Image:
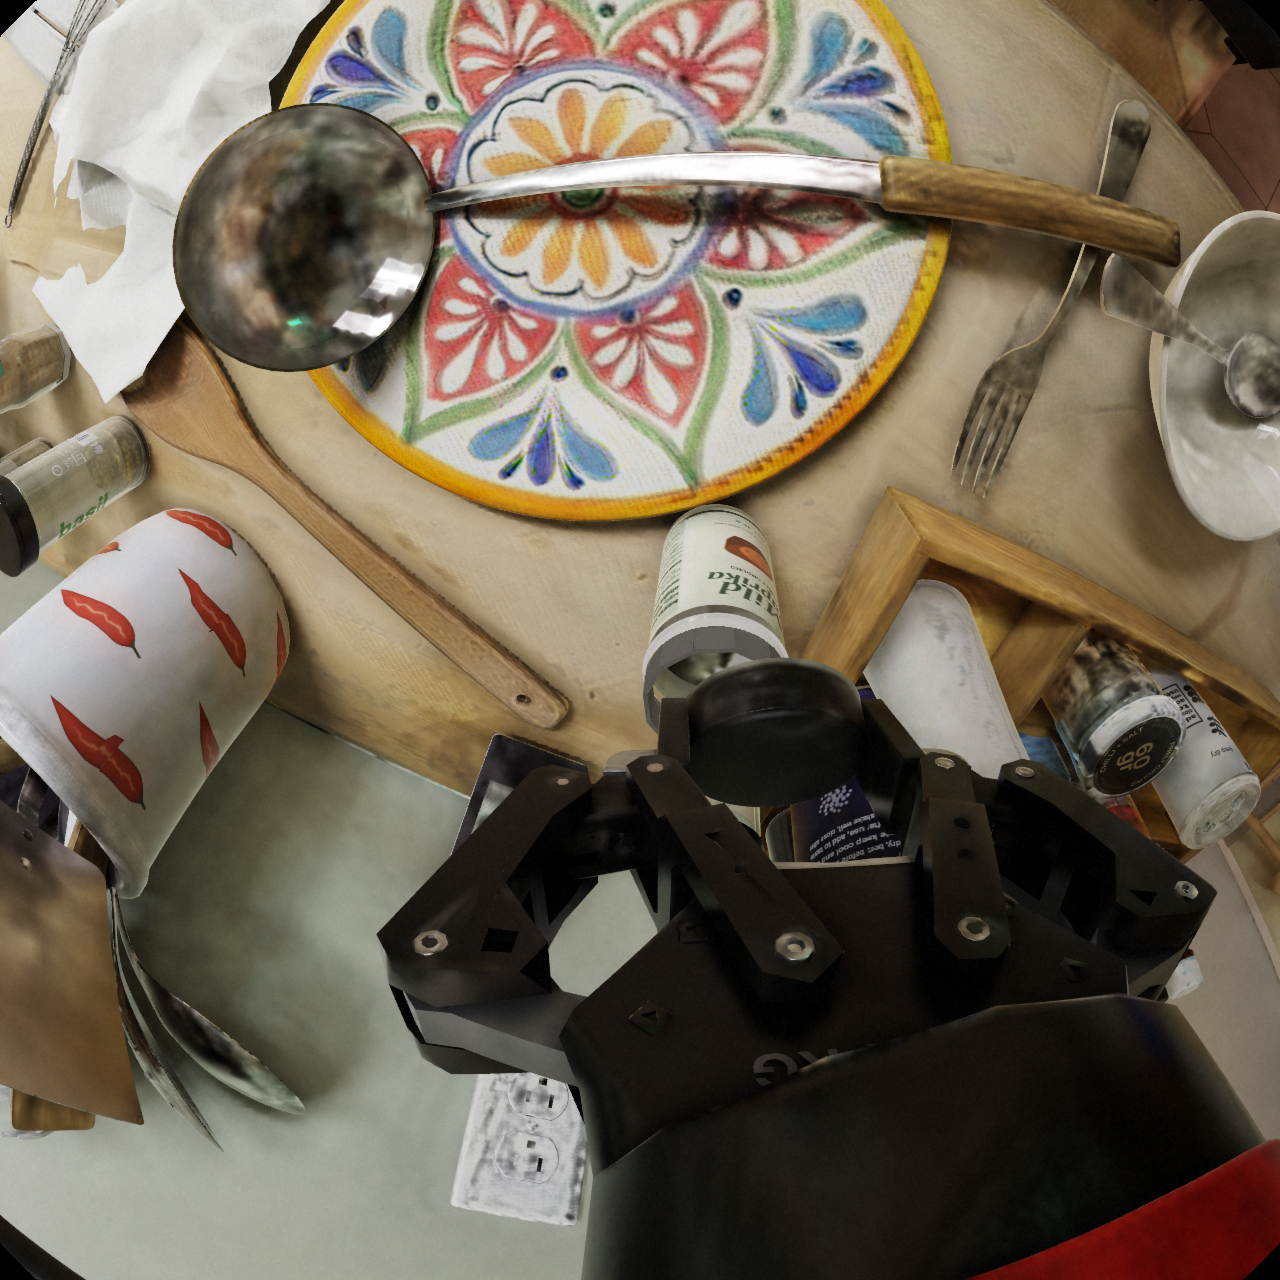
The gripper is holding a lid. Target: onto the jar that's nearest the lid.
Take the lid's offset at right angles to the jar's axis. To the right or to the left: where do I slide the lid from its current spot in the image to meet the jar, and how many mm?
To the left, 15.8 mm
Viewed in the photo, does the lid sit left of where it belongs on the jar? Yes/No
No
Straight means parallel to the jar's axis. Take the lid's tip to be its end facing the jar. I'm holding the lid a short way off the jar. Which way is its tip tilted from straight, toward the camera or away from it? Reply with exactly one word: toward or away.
toward
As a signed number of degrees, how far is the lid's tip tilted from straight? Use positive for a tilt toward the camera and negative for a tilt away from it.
+11.8°
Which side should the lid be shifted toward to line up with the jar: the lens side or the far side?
the far side
